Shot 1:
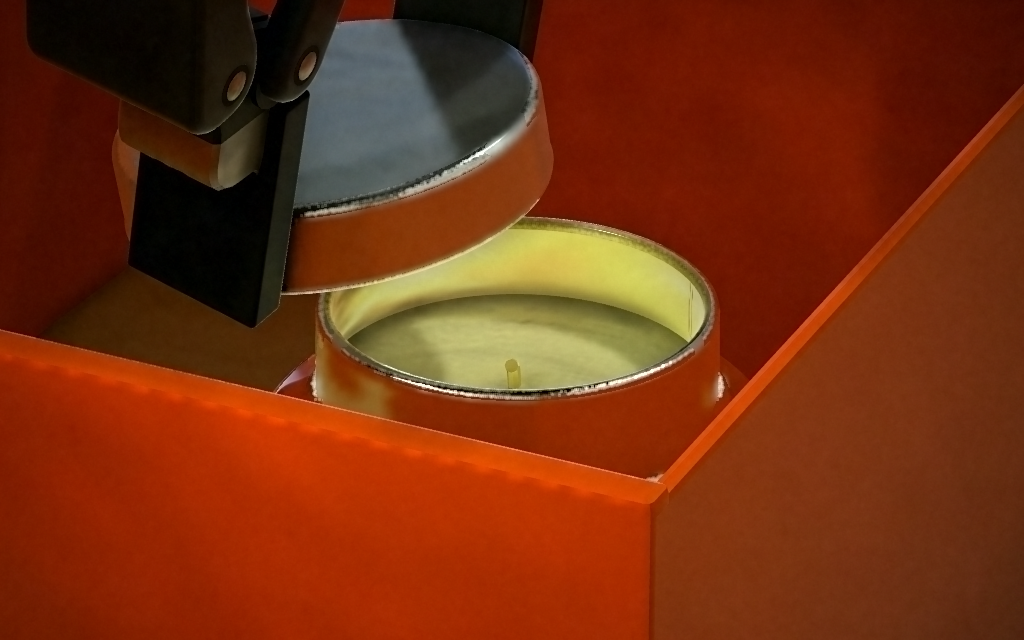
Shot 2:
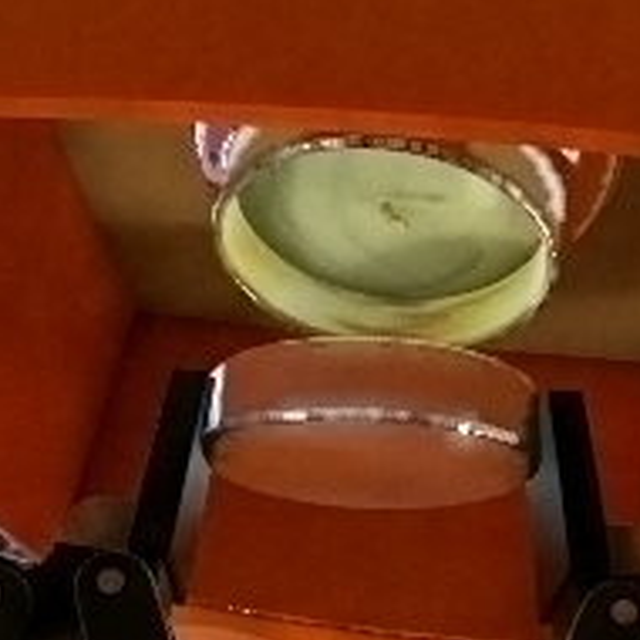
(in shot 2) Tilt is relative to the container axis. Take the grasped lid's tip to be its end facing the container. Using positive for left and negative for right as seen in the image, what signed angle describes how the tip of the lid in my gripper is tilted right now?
6°

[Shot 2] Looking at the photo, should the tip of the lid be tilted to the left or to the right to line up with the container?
To the right.

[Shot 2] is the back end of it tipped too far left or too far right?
right

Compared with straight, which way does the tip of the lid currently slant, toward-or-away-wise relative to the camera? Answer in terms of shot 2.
Toward the camera

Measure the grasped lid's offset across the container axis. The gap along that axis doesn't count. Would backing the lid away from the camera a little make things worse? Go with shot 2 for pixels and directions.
Yes

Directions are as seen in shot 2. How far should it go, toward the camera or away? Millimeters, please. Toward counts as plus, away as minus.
+29.5 mm
